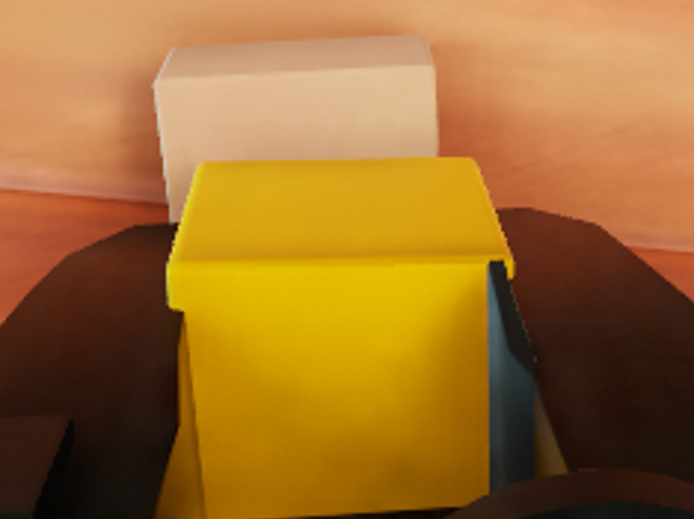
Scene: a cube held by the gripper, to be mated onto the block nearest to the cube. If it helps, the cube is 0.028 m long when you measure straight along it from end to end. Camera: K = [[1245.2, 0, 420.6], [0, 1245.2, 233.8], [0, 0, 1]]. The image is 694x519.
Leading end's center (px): (339, 284)
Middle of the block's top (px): (304, 204)
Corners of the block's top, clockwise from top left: (150, 78), (437, 63), (446, 319), (182, 335)
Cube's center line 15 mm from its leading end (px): (342, 347)
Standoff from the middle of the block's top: 2.0 mm
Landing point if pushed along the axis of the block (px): (339, 276)
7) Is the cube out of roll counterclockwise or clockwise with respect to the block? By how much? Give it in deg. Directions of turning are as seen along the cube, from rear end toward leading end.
3° clockwise
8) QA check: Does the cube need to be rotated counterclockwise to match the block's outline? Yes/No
Yes
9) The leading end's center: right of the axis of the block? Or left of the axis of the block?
Right
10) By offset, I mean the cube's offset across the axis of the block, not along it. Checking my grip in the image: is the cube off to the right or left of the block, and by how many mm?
Right, 4.0 mm
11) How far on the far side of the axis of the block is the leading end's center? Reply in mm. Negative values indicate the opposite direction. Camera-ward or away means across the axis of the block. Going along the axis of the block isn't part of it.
8.0
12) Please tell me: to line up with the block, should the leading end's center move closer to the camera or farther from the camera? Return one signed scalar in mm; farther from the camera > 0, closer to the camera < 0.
-8.0
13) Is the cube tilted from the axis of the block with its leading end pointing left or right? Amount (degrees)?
1° left
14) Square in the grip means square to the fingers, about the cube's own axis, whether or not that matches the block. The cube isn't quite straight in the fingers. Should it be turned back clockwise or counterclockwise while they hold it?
It should be turned back counterclockwise, 2 degrees.
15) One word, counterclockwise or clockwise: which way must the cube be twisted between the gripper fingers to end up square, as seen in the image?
counterclockwise
